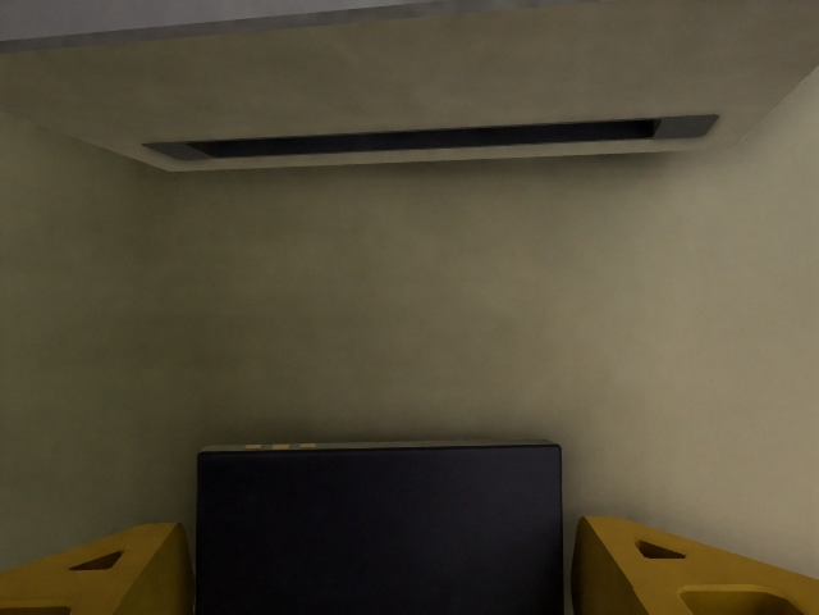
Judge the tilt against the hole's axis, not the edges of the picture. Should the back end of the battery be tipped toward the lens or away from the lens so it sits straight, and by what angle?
Away from the lens, 2°
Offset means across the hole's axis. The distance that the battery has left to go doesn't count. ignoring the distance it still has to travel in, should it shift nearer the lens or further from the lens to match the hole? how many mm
nearer the lens, 21.0 mm
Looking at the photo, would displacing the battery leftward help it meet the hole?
No
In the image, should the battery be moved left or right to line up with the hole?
Right
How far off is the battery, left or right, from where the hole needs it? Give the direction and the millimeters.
3.1 mm left
